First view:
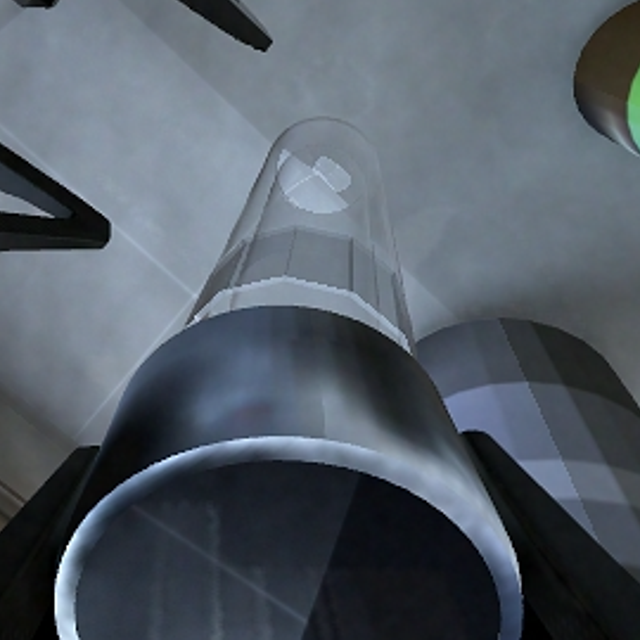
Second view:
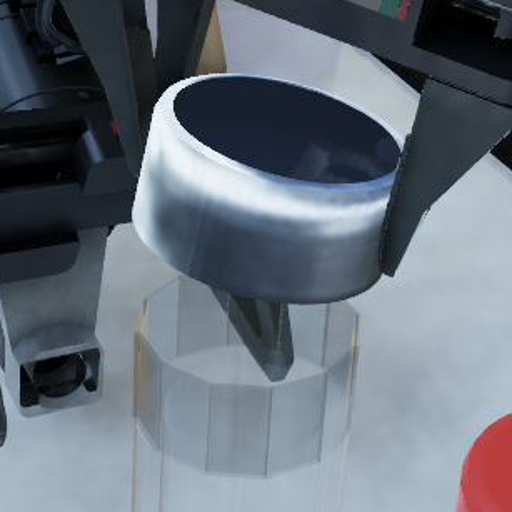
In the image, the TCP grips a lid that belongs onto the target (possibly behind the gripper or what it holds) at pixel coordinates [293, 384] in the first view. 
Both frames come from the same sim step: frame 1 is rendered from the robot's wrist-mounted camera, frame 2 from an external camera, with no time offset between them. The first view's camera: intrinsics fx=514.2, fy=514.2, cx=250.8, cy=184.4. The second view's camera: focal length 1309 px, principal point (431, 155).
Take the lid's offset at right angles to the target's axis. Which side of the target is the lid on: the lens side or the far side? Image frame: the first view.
the lens side
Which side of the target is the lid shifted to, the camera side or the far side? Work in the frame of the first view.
The camera side, 4.3 mm.
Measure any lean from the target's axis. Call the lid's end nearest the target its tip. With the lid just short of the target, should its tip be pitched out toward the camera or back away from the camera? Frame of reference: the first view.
Out toward the camera
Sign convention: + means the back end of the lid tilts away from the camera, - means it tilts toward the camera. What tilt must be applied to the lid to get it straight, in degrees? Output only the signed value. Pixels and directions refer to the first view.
+5.8
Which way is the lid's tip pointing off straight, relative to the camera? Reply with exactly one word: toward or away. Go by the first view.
away
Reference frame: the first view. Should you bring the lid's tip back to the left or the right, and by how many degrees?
The right, 7.7°
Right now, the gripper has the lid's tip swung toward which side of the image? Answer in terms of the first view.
Left
